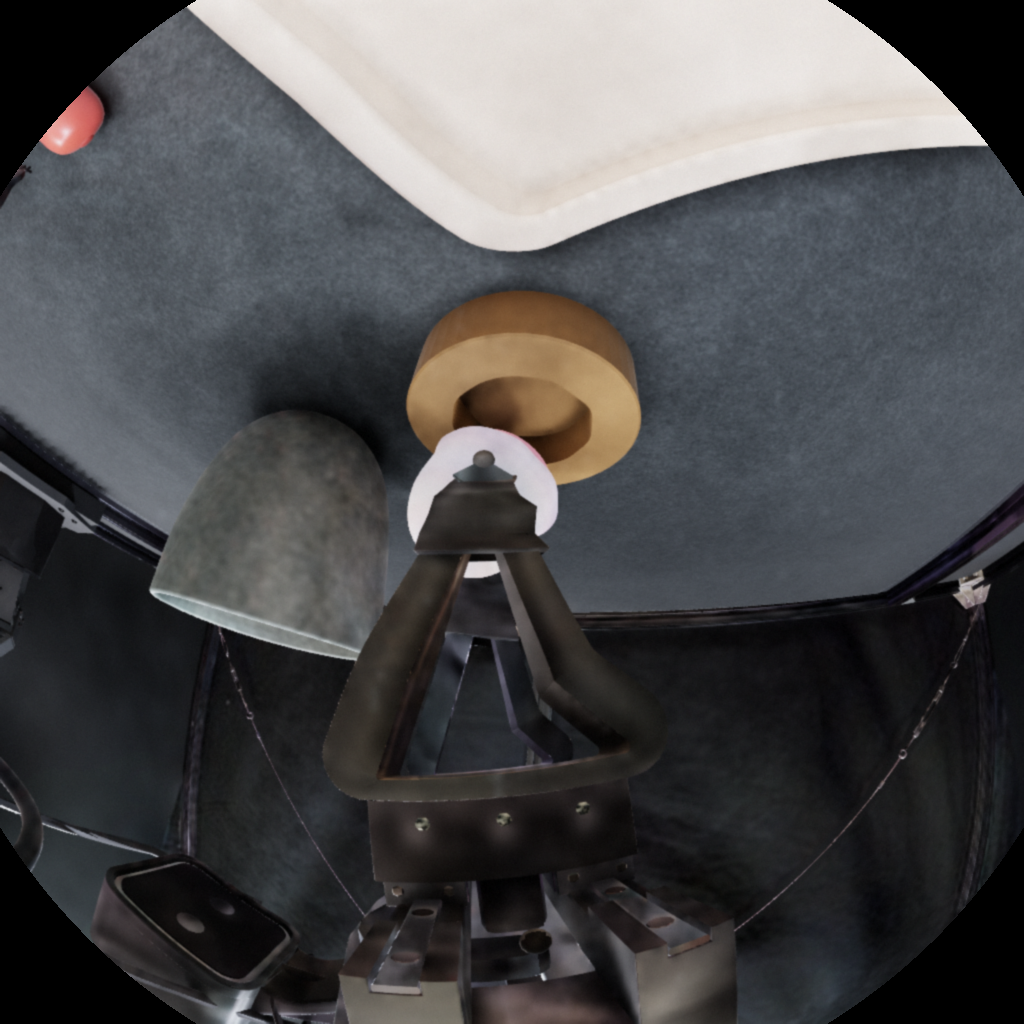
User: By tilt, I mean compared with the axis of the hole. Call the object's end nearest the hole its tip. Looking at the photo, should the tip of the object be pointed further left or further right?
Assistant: It should be pointed further left.
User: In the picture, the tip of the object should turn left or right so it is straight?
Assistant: left
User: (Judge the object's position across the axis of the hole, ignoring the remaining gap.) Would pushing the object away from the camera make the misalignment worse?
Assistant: Yes
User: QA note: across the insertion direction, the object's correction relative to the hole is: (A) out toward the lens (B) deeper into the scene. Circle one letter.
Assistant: A
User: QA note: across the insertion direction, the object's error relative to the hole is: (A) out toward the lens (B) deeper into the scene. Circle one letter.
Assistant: B
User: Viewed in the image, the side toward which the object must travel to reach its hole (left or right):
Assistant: Right
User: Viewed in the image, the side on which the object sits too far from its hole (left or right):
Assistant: Left
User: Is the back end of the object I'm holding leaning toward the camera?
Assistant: Yes.
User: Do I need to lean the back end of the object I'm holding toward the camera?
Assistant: No.
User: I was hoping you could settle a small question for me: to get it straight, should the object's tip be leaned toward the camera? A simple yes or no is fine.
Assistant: Yes
